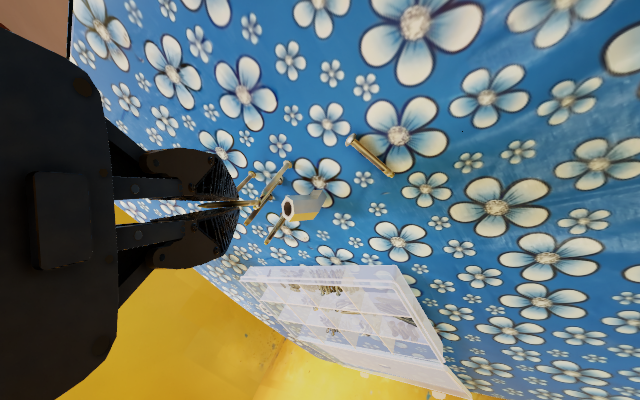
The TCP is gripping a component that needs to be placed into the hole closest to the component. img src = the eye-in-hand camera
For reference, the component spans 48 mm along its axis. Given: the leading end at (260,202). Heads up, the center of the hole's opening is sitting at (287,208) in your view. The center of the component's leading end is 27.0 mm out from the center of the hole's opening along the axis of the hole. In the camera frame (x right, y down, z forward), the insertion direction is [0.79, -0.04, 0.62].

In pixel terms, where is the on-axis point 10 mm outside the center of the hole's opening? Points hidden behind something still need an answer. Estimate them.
(277,209)

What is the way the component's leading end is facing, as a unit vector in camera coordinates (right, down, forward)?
[0.83, -0.05, 0.56]

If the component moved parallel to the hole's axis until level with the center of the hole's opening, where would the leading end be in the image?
(288,200)

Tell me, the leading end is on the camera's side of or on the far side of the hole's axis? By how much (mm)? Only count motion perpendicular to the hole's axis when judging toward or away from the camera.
camera's side, 1.7 mm

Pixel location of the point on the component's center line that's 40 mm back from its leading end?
(209,205)
